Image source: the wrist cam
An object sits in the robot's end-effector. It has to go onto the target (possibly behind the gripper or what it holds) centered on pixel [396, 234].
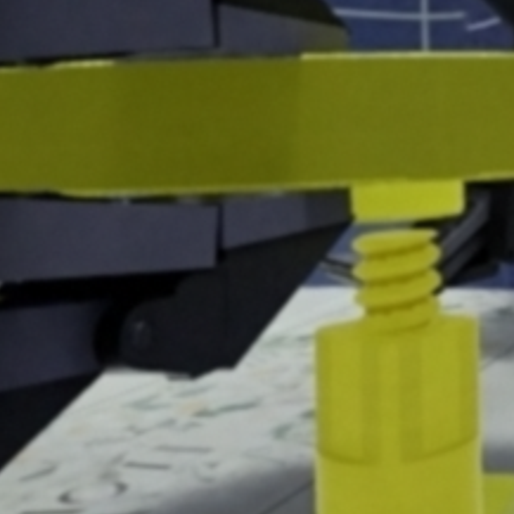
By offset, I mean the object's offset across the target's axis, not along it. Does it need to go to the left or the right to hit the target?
right

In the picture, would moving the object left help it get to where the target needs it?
No

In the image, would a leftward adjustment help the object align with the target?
No
